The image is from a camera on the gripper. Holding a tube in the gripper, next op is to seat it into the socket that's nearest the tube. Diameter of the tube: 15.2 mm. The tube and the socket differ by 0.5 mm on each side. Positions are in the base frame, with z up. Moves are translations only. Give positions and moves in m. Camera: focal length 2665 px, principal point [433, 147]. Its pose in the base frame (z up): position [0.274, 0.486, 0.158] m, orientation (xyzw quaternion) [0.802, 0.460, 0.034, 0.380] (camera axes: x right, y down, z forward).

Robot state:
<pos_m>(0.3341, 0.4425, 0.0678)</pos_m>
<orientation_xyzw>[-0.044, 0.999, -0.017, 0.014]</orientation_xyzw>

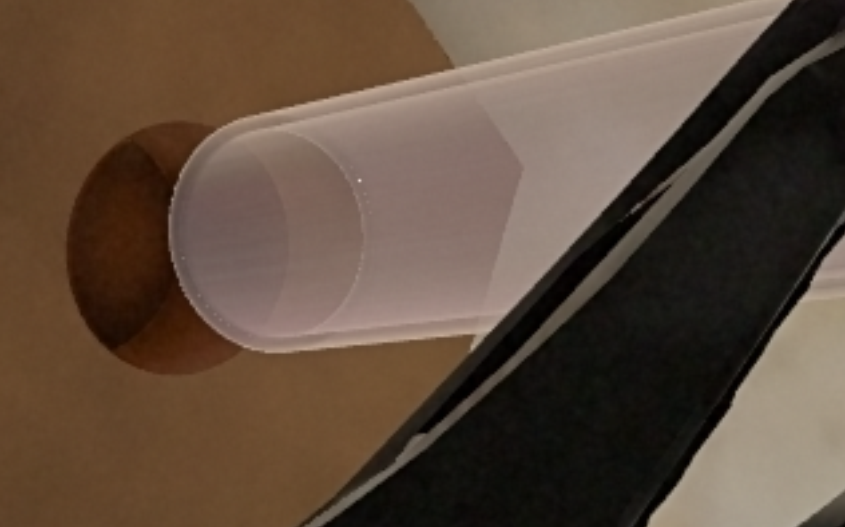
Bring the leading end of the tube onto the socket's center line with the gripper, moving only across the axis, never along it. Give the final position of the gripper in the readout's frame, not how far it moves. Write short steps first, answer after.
Now at (0.3341, 0.4425, 0.0678)
Move by (-0.0029, -0.0018, 0.0039)
x: 0.3341 - 0.0029 = 0.3312
y: 0.4425 - 0.0018 = 0.4407
z: 0.0678 + 0.0039 = 0.0717
Final answer: (0.3312, 0.4407, 0.0717)
